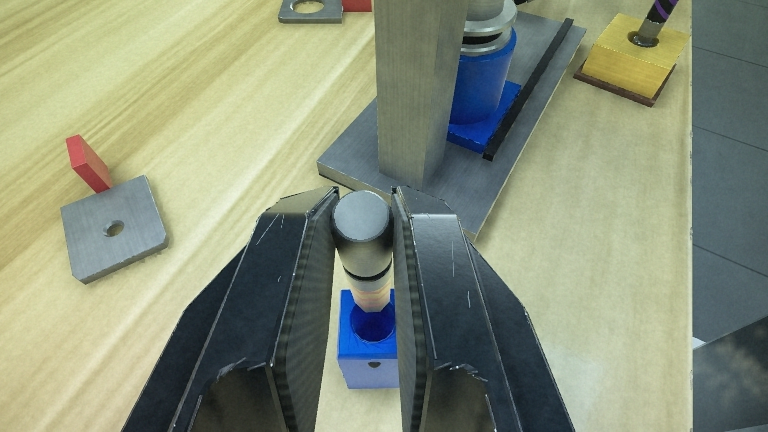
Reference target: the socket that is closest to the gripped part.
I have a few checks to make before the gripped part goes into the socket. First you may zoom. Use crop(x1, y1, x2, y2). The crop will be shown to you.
crop(290, 210, 460, 380)
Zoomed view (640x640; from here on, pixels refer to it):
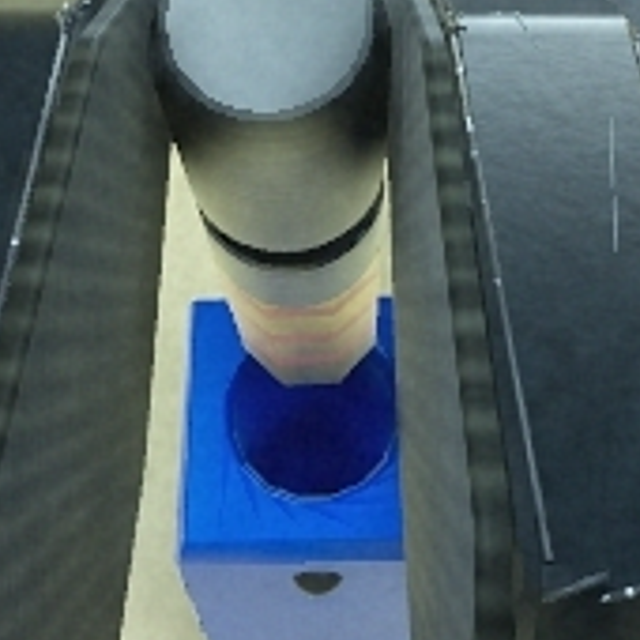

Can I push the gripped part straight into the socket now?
No. Tilt the gripped part's tail end 11° farther from the camera, pivoting on its lower end. Move the gripped part 7.0 mm closer to the camera. Then slide it straight in.
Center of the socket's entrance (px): (314, 412)
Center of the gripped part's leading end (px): (309, 319)
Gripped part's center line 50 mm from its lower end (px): (282, 131)
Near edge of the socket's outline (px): (321, 498)
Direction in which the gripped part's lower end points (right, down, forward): [0.00, 0.40, 0.92]
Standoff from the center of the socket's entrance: 4.1 mm
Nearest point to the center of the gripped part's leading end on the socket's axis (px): (313, 395)
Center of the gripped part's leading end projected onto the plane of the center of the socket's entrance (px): (311, 337)
